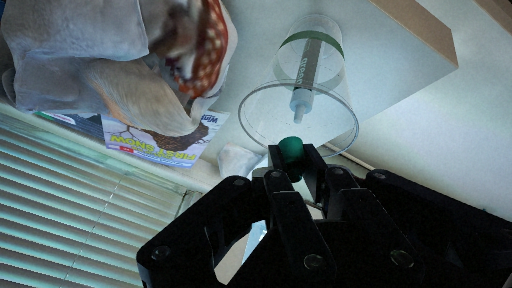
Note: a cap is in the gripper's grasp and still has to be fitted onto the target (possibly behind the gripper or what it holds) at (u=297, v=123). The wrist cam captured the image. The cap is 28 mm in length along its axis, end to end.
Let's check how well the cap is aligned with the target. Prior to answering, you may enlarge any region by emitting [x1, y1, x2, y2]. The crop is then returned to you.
[220, 100, 340, 220]
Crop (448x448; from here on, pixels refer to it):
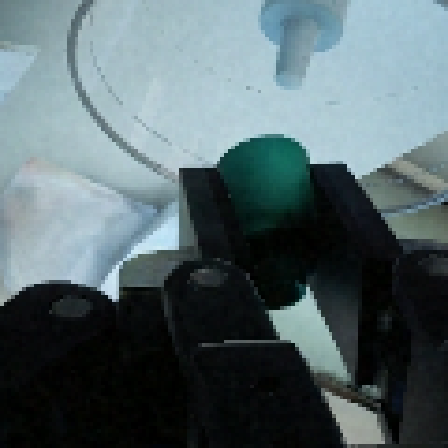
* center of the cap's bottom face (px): [260, 164]
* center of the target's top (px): [287, 86]
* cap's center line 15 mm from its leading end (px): [269, 232]
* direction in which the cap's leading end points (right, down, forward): [-0.01, -0.78, 0.62]
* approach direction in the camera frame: [0.25, -0.83, 0.50]
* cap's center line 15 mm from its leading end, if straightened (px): [244, 235]
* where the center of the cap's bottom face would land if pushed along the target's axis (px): [284, 58]
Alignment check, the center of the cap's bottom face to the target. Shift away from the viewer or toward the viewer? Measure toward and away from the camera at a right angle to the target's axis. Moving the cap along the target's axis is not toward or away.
away
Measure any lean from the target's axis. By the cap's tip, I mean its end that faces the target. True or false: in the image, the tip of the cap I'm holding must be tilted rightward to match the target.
True
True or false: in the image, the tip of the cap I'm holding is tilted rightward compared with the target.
False
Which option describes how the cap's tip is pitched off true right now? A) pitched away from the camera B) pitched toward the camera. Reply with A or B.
A
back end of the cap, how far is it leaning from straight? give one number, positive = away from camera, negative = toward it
-8°
